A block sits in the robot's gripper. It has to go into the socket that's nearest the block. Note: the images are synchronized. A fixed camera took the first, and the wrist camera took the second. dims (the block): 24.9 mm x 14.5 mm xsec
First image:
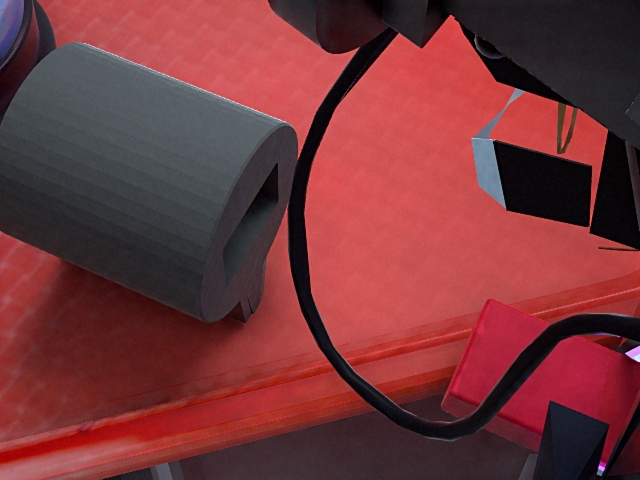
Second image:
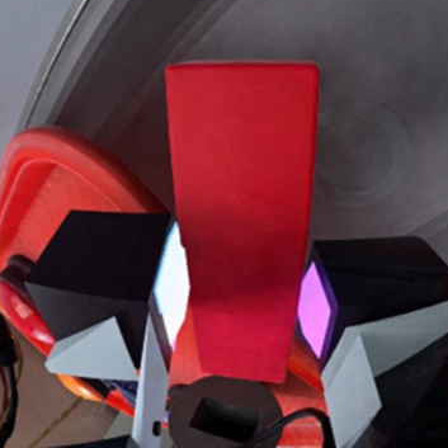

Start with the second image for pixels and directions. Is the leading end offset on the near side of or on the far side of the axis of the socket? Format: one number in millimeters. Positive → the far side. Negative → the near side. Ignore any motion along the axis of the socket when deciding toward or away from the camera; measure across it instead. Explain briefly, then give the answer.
The second image: leading end at [245, 360], socket at [225, 420]
The first image: leading end at [463, 353], socket at [251, 224]
Let g be the gap along the axis, d the offset away from the second image's camera, and s the offset to the right in the second image
s ≈ 7.9 mm
In the second image it looks 18.4 mm out along the axis: 0.27 g + 0.96 d - 0.09 s = 18.4
In the first image it looks 55.4 mm out along the axis: 0.96 g + 0.27 d - 0.04 s = 55.4
Solving: g = 56.9 mm, d = 3.9 mm
So: 3.9
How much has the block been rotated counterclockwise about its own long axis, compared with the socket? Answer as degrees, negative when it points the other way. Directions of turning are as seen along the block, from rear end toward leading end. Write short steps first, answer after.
Across its leading end, its midline runs from [205, 354] to [286, 364]
Matched to the socket, that would run from [207, 350] to [285, 369]
So it's rolled about 8° counterclockwise
So: 8
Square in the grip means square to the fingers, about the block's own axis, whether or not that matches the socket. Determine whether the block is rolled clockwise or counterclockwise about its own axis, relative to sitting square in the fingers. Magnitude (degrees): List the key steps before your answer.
Across its leading end, its midline runs from [205, 354] to [286, 364]
Square in the fingers, that would run from [204, 360] to [286, 358]
So it's rolled about 11° clockwise
So: 11° clockwise
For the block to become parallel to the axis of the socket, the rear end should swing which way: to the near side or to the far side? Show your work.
If it were straight, the block would be seen about 26° from end-on
It's seen about 33° from end-on
Its rear end leans 33 - 26 = 7° to the far side, so its leading end points to the near side
So: near side
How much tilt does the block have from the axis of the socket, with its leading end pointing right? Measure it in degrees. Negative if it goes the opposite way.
0
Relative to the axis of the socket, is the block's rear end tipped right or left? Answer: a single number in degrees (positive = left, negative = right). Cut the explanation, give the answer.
0
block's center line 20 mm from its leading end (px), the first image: [545, 389]
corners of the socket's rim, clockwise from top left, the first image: [277, 160], [278, 201], [226, 288], [222, 250]
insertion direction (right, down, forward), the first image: [-0.90, -0.37, 0.22]
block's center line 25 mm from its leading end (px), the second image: [246, 309]
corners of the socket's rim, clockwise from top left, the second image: [202, 395], [261, 412], [249, 445], [188, 426]
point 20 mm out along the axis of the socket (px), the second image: [223, 408]
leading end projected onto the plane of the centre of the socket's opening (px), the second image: [243, 412]
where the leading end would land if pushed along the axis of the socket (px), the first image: [241, 258]
